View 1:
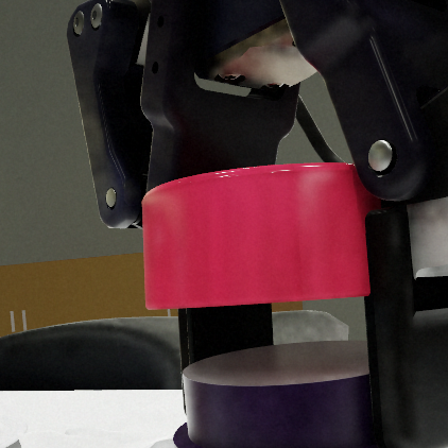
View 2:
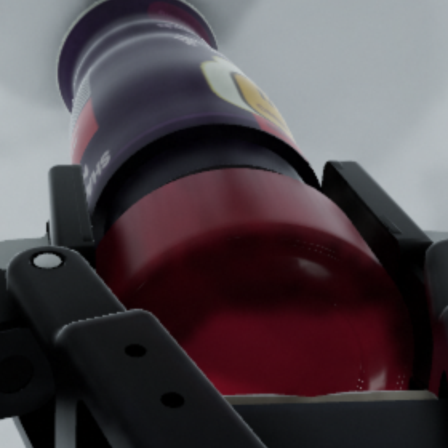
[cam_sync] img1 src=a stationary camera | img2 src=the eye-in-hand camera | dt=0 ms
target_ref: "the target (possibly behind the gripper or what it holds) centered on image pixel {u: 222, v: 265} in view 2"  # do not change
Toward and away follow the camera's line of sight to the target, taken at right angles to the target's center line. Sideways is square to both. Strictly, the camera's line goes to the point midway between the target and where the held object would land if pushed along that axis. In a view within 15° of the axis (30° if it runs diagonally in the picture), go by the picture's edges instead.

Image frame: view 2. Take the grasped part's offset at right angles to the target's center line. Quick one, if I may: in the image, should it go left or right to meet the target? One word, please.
right
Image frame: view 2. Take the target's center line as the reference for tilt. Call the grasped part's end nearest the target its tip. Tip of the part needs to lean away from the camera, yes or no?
No
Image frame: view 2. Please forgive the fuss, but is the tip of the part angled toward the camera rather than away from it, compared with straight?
No
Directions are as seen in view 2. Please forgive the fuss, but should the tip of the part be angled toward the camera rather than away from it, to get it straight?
Yes
